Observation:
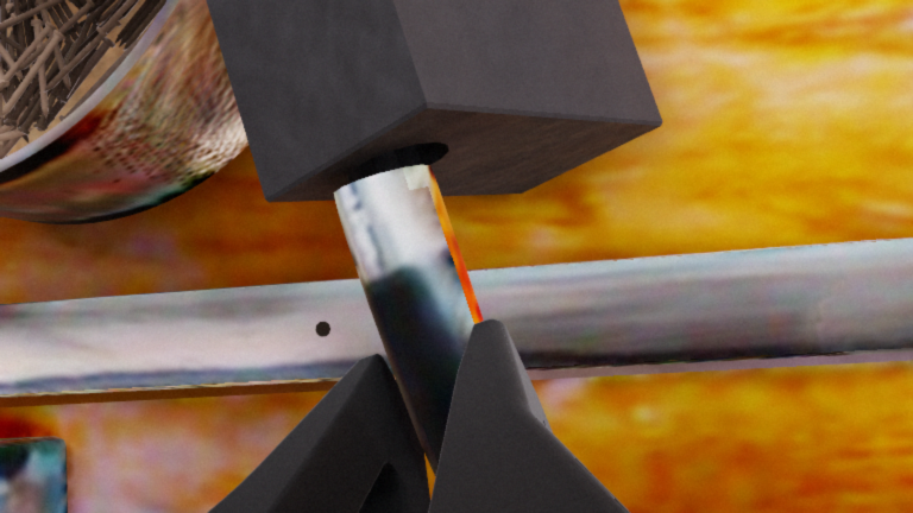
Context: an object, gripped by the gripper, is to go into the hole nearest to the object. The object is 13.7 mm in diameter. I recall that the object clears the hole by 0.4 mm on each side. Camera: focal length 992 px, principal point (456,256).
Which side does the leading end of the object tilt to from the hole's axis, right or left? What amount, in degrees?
Left, 0.5°
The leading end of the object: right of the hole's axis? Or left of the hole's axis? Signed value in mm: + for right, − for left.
-2.7
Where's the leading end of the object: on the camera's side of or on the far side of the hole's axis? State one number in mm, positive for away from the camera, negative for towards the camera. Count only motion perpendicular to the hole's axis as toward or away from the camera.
-3.7
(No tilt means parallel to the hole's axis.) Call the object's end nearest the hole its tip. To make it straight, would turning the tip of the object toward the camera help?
No
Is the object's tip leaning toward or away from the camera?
It's leaning toward the camera.
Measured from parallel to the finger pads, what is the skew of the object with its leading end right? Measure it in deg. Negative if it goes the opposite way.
-0.7
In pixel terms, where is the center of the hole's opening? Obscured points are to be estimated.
(398,163)
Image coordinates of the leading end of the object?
(381,178)
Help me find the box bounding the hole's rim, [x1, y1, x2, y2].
[347, 142, 448, 184]
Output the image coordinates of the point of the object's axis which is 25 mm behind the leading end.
(441,362)
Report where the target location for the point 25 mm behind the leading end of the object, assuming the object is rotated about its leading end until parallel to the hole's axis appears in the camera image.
(440,362)
